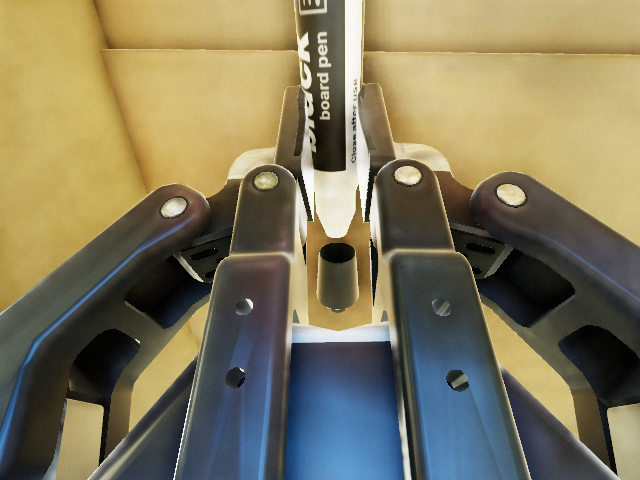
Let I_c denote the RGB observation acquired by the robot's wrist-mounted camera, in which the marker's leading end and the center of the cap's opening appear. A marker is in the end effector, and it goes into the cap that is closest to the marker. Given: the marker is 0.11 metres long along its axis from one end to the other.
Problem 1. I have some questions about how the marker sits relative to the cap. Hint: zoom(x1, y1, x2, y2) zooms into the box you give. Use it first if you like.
zoom(260, 100, 470, 310)
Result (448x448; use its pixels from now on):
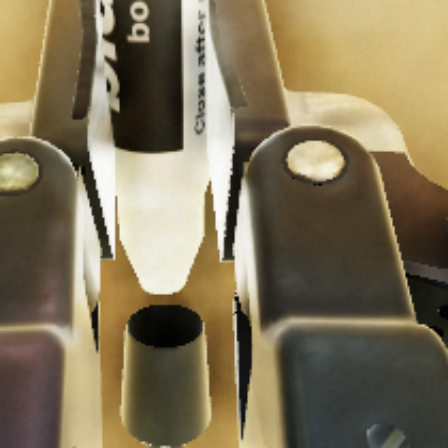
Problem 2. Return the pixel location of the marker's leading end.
[162, 281]
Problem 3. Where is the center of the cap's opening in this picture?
[165, 326]
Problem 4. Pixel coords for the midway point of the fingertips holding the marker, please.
[155, 29]
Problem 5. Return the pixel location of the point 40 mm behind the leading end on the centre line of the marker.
[156, 56]
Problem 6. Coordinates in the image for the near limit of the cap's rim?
[165, 349]
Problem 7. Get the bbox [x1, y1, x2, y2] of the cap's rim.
[127, 305, 203, 348]
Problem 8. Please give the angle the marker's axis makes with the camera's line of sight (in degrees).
55.8°
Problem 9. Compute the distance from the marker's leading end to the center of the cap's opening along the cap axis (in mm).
11.4 mm
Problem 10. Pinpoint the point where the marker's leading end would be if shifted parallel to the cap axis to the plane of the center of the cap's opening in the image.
[163, 332]
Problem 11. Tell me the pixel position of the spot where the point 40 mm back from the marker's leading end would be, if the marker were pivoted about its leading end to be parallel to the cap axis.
[161, 52]
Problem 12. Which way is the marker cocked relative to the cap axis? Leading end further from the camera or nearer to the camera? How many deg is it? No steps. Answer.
further, 3.0°
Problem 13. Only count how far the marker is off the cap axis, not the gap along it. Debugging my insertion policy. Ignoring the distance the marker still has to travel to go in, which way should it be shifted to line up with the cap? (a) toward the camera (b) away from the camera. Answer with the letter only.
b
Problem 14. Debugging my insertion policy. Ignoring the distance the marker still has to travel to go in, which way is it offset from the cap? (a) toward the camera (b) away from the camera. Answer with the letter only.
a
